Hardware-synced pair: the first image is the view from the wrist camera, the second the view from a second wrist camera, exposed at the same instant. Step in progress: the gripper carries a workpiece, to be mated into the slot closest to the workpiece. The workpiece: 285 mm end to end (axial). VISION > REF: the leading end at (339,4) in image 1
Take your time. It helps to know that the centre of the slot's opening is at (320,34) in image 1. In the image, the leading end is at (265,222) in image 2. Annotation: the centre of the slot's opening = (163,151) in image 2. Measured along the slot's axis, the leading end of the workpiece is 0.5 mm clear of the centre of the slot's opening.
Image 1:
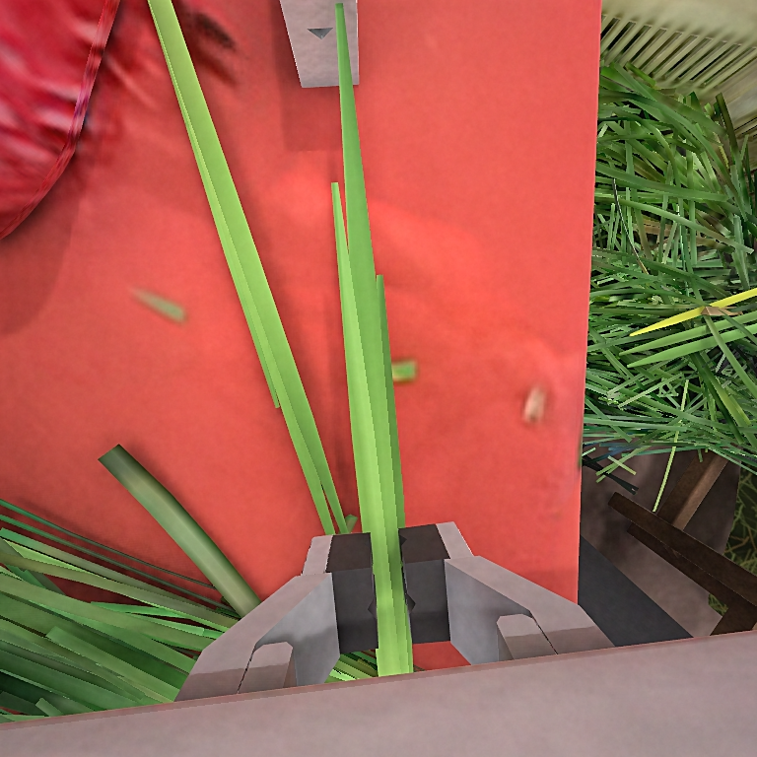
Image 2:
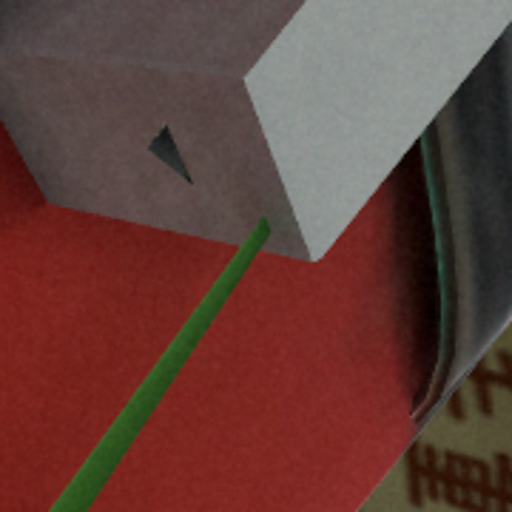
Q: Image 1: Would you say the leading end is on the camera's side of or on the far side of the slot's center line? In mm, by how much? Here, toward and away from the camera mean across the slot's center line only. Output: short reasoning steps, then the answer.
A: Image 1: leading end at (339,4), slot at (320,34)
Image 2: leading end at (265,222), slot at (163,151)
Let g be the gap along the axis, d the offset away from image 1's camera, and s the offset to the right in image 1
s ≈ 5.1 mm
In image 1 it looks -4.8 mm out along the axis: 0.76 g + 0.65 d - 0.02 s = -4.8
In image 2 it looks 9.2 mm across the axis (right is positive): -0.71 d + 0.7 s = 9.2
Solving: g = 0.6 mm, d = -7.9 mm
Final answer: 7.9 mm to the camera's side
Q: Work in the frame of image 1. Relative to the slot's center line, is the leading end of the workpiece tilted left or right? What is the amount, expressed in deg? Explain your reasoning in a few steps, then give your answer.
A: Leading end at (339,4)
50 mm back along its center line: (356,218)
If it were straight, that would be at (358,225)
The difference has a component of 1.3 px left
At about 3.99 px/mm, that's 1.3 / 3.99 = 0.3 mm
Its back end leans asin(0.3 / 50) = 0° that way
Final answer: 0°
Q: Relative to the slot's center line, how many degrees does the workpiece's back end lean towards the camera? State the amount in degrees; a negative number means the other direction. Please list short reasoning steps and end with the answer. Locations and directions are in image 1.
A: If it were straight, the workpiece would be seen about 47° from end-on
It's seen about 43° from end-on
Its back end leans 47 - 43 = 4° towards the camera, so its leading end points away from the camera
Final answer: 4
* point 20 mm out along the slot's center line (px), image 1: (328,118)
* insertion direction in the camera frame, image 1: [-0.08, -0.99, -0.13]
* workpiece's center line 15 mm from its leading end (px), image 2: (151,385)
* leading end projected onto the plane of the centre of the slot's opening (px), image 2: (269,218)
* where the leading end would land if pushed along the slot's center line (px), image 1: (338,2)
